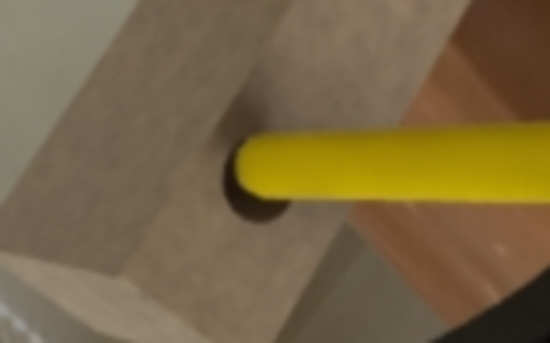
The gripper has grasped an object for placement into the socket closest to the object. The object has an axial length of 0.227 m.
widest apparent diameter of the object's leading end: 57 px
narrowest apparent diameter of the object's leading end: 46 px
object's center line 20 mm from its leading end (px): [357, 165]
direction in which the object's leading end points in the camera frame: [-0.66, 0.01, 0.75]
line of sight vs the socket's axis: 34°
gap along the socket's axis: 1.4 mm
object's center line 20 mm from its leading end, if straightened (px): [351, 173]

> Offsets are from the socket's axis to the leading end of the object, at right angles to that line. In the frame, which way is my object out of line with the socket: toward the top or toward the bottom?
top

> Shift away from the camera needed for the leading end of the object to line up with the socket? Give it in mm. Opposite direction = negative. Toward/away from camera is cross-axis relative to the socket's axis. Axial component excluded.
2.1

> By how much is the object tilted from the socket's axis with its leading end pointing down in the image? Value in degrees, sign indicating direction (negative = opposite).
3

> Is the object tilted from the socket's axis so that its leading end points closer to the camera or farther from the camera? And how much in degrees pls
3° closer
